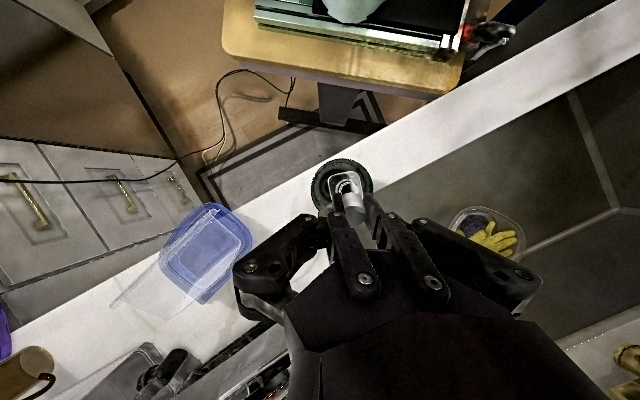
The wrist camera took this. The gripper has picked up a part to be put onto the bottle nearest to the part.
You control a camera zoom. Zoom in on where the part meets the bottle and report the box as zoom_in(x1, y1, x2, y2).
zoom_in(300, 150, 400, 250)
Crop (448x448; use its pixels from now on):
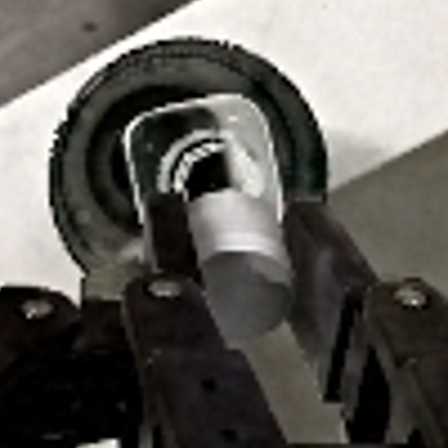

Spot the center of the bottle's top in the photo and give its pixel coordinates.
(218, 185)

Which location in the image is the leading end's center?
(222, 236)

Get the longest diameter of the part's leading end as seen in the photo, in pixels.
116 px

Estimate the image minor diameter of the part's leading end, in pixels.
90 px

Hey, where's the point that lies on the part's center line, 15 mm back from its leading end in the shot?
(233, 285)

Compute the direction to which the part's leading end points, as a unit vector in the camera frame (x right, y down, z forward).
[0.00, -0.60, 0.80]

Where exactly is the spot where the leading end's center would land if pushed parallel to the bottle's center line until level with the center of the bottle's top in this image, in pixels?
(213, 227)

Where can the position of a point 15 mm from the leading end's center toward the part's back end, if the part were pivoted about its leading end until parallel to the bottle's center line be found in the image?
(233, 246)

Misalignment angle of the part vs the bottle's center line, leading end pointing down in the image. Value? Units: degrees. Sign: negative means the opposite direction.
-30

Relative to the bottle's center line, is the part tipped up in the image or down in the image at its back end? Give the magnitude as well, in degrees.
down, 30 degrees

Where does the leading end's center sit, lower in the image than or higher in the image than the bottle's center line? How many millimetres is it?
lower, 9.2 mm

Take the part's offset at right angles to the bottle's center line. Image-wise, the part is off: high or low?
Low
